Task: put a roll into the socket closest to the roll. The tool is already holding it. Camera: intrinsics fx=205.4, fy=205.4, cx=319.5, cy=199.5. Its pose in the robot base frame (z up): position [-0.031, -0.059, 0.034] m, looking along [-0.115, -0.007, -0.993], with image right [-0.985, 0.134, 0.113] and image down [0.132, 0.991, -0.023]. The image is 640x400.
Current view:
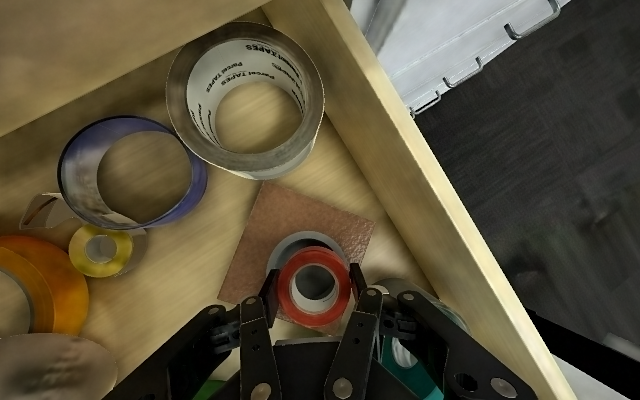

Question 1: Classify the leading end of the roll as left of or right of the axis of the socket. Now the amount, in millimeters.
4.7 mm right

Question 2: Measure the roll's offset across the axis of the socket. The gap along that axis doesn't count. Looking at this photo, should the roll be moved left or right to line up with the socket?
It should be moved left.

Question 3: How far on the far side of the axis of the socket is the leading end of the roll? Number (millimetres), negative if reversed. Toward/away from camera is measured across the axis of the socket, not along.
6.1

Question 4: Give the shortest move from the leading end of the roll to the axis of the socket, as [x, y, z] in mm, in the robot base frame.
[5.1, -5.8, 0.0]

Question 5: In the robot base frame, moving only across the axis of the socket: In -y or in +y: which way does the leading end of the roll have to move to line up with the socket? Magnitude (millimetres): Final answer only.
5.8 mm -y

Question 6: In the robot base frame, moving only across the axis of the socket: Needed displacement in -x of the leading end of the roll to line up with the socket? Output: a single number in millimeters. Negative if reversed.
-5.1

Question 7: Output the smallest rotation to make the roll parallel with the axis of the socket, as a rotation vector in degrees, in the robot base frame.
[-3, -7, 0]

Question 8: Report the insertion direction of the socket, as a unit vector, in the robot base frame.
[0.00, 0.00, -1.00]

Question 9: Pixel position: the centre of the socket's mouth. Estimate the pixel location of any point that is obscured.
[307, 271]

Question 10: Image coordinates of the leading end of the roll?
[315, 279]

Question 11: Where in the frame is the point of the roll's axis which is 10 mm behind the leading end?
[314, 283]

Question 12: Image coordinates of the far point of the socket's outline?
[314, 304]

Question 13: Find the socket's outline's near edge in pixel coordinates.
[300, 239]

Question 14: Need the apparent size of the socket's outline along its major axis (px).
68

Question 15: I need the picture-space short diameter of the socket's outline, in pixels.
64

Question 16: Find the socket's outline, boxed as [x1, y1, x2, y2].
[274, 238, 339, 305]

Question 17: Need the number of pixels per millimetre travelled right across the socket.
1.2

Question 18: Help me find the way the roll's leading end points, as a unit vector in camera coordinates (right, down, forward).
[0.02, 0.05, 1.00]

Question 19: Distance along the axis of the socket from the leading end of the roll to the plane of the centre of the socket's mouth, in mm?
Can't tell exactly from this far: roughly 1 to 20 mm. A closer look would settle it.

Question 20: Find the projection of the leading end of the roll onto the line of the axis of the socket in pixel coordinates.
[307, 273]

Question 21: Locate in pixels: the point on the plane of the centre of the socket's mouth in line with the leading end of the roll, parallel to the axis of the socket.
[314, 277]
